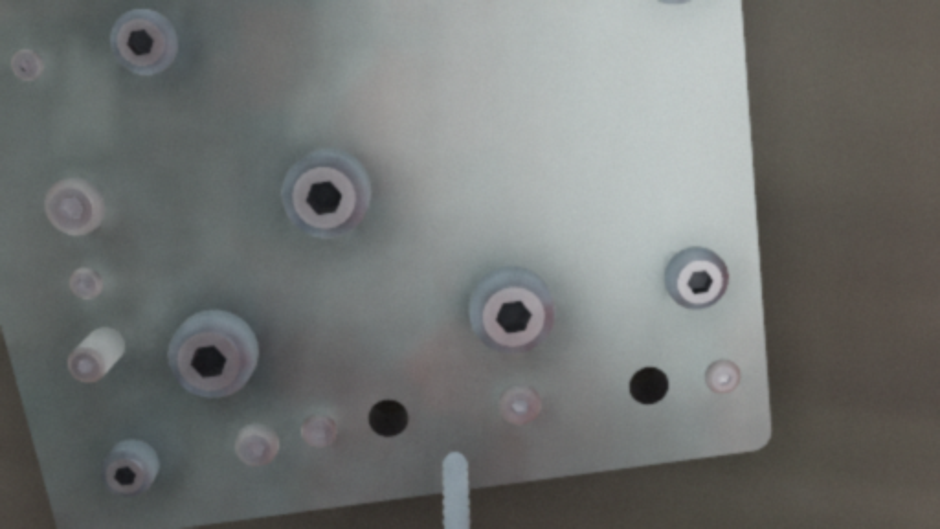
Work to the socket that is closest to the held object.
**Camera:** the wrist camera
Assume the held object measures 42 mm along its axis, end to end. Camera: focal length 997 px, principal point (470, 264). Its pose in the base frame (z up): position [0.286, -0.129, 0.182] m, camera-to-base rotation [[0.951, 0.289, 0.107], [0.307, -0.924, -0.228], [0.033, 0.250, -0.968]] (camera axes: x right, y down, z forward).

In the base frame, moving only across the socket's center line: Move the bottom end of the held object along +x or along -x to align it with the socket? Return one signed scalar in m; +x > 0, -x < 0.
-0.008
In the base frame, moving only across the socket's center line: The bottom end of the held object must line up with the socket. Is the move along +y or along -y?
-y
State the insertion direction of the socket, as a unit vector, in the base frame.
[0.00, 0.00, -1.00]
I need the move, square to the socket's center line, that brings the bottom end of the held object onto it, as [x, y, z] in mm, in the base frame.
[-8.3, -6.6, 0.0]
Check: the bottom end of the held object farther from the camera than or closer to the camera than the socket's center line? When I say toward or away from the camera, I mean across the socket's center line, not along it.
Closer
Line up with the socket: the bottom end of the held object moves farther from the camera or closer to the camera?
Farther
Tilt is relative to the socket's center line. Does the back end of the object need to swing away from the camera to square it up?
No
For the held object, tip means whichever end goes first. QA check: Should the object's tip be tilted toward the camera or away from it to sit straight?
The tip should be tilted 11° away from the camera.
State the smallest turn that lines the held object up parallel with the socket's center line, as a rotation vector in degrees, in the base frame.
[-11, -3, 0]
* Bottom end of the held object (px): (455, 460)
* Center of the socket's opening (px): (388, 418)
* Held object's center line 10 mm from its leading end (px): (456, 510)
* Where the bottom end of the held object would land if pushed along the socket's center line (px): (452, 395)
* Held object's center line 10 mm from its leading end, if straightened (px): (456, 496)
